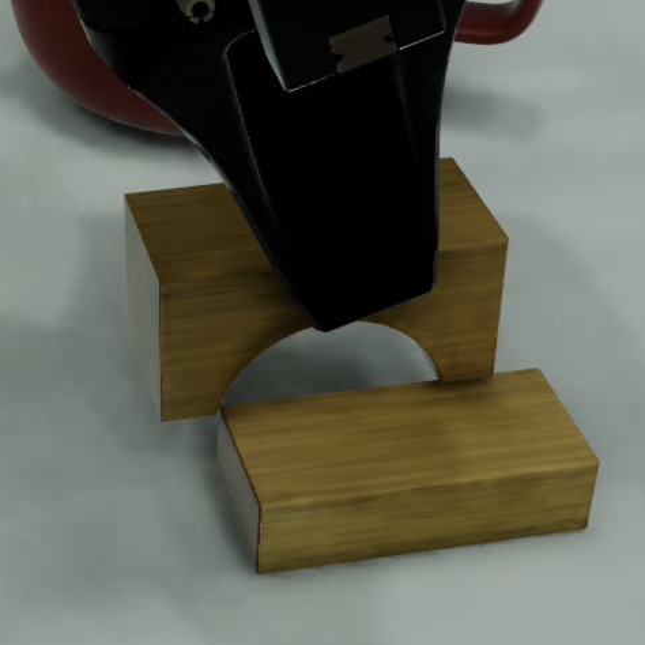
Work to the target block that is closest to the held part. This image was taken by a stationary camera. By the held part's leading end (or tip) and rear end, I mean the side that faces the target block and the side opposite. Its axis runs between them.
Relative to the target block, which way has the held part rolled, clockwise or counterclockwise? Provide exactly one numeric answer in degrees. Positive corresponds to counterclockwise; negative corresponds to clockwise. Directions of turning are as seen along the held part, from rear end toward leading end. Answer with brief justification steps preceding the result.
Across its leading end, its midline runs from [143, 374] to [465, 331]
Matched to the target block, that would run from [143, 374] to [465, 331]
So it's rolled about 0°
=> 0
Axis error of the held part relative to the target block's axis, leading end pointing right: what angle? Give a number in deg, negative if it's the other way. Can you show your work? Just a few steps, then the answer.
Leading end at [307, 352]
10 mm back along its center line: [309, 304]
If it were straight, that would be at [311, 304]
The difference has a component of 1.4 px left
At about 5.85 px/mm, that's 1.4 / 5.85 = 0.2 mm
Its rear end leans asin(0.2 / 10) = 1° that way, so its leading end points right
=> +1
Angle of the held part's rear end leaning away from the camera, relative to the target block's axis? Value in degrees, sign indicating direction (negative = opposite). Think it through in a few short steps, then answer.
Leading end at [307, 352]
10 mm back along its center line: [309, 304]
If it were straight, that would be at [311, 304]
The difference has a component of 0.1 px towards the camera
At about 3.21 px/mm, that's 0.1 / 3.21 = 0.0 mm
Its rear end leans asin(0.0 / 10) = 0° that way
=> 0
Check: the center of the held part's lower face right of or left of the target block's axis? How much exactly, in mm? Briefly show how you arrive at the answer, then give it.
Leading end at [307, 352], target block at [407, 432]
Gap along the axis ≈ 0.9 mm
Pushed straight on, it lands at [307, 356]
Its miss has a component of 106.7 px left
Scale that way ≈ 5.89 px/mm
Offset = 106.7 / 5.89 = 18.1 mm
=> Left, 18.1 mm
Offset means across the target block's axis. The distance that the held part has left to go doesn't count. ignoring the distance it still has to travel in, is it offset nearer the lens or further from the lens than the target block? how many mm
further from the lens, 19.2 mm
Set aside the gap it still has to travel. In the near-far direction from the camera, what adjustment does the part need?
Move it nearer the camera.
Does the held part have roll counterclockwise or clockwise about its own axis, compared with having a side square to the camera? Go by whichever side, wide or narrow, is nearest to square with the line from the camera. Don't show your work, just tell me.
Counterclockwise
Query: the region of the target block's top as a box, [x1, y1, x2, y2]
[216, 364, 604, 507]
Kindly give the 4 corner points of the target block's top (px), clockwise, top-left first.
[216, 403], [540, 364], [604, 462], [259, 507]
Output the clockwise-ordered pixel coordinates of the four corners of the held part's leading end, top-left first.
[126, 328], [439, 288], [494, 377], [161, 424]
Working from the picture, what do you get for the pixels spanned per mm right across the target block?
6.1
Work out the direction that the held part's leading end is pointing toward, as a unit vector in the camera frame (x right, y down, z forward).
[-0.02, 0.80, 0.60]
